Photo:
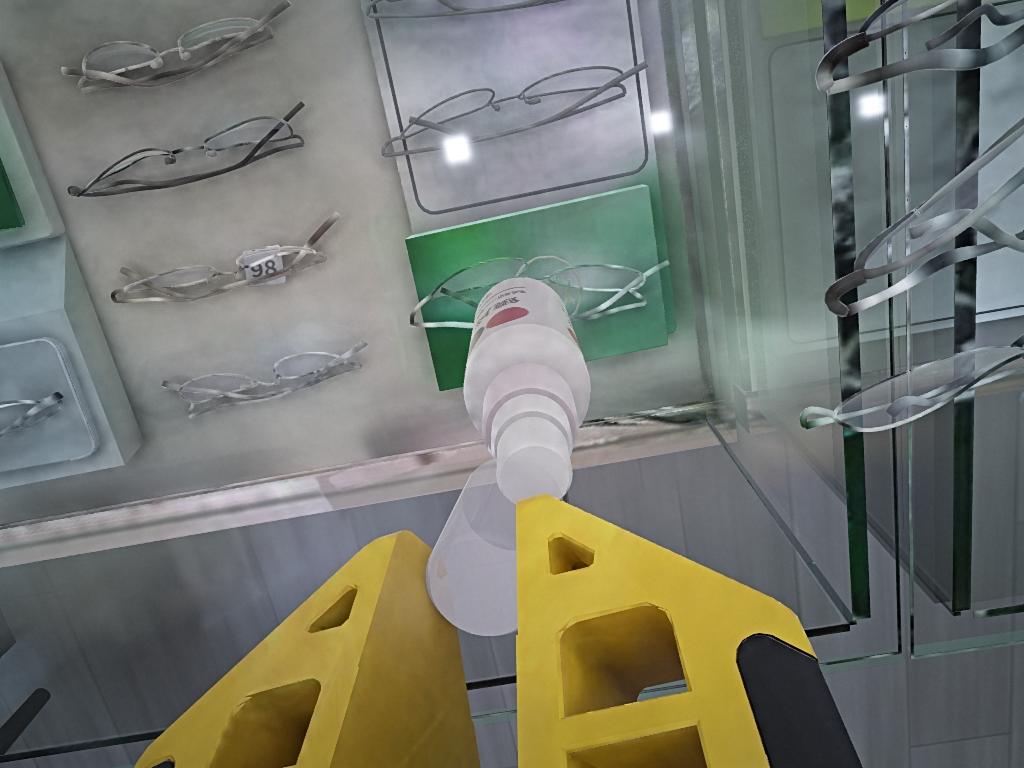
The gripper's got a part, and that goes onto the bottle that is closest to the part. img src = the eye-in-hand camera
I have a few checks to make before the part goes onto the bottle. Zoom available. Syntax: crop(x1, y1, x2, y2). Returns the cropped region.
crop(350, 390, 630, 670)
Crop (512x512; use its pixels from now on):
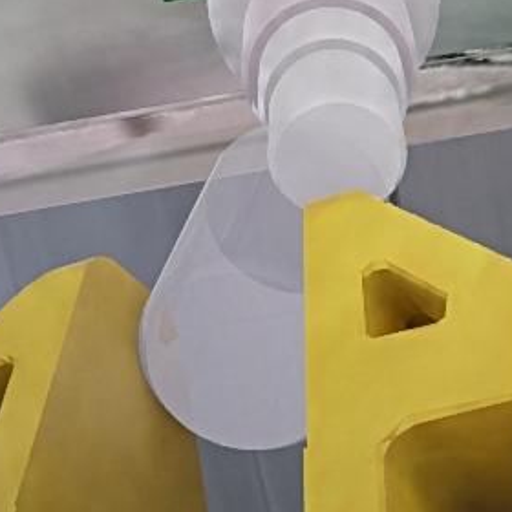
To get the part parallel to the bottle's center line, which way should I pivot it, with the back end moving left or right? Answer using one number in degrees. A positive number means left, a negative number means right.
-8
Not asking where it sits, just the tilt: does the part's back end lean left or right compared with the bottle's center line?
Left
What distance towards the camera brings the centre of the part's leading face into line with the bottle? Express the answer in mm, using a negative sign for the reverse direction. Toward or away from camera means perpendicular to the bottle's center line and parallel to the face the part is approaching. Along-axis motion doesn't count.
2
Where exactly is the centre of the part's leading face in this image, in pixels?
(297, 209)
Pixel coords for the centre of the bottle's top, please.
(337, 161)
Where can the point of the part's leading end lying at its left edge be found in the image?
(205, 205)
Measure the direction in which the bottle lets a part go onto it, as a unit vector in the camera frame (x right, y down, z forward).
[0.01, -0.31, 0.95]
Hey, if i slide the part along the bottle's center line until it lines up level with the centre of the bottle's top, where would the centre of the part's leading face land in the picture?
(297, 183)
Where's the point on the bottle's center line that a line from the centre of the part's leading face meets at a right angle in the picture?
(338, 187)
